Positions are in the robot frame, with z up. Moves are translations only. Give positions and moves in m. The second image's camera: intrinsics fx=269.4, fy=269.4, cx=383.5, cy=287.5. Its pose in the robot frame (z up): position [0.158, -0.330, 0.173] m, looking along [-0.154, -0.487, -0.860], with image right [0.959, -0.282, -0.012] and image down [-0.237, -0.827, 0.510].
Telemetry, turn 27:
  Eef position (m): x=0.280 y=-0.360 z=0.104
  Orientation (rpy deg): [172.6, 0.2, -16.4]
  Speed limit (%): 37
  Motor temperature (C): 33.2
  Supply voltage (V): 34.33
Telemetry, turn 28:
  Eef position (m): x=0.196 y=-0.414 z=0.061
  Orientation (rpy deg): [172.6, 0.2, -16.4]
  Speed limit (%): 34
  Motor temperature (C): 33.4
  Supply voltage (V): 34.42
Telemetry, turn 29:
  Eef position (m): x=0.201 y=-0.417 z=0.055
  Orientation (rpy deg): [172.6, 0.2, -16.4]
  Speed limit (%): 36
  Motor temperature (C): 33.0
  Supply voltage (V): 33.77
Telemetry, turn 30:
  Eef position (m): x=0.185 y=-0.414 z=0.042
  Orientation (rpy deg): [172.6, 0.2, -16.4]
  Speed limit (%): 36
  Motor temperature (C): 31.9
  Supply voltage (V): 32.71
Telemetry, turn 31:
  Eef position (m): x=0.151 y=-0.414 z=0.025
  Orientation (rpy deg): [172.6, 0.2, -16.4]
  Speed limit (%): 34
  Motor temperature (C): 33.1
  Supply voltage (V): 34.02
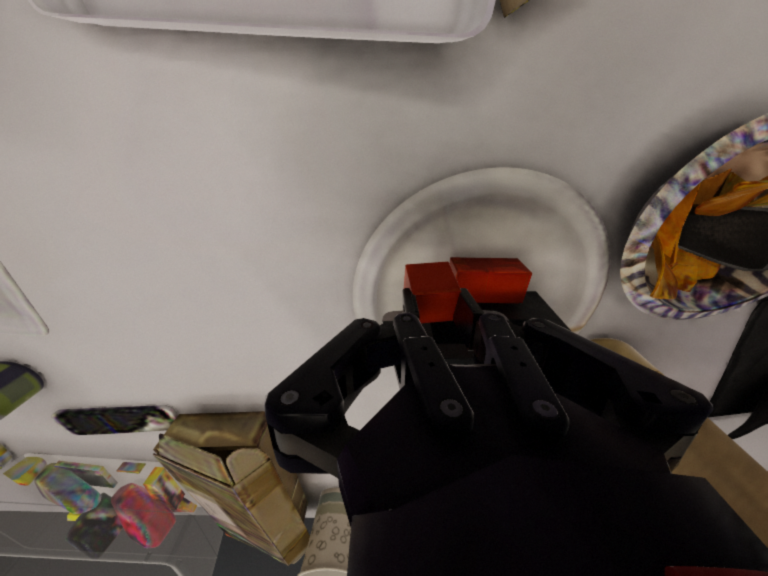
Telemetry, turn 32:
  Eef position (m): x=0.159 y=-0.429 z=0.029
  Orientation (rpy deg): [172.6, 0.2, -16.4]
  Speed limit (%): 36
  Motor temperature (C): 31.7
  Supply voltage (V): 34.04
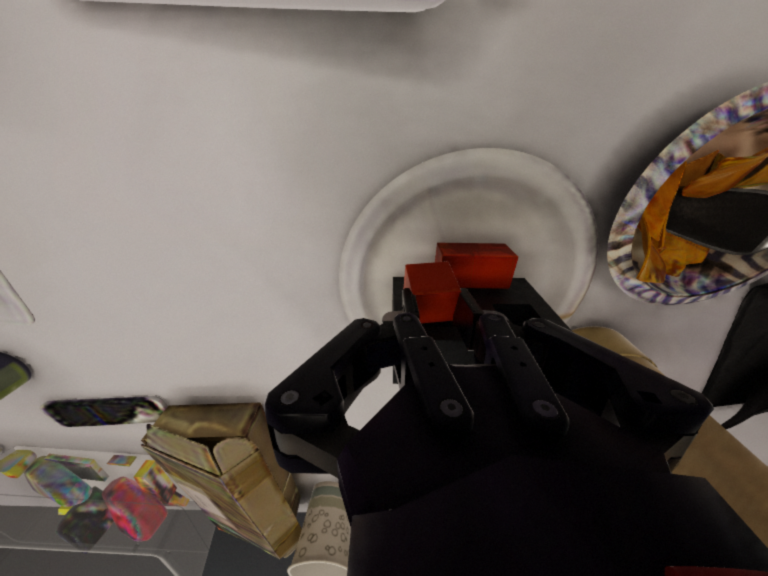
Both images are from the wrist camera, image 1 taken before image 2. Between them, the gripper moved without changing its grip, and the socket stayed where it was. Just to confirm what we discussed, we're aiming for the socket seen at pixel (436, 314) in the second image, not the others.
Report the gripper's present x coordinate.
0.159
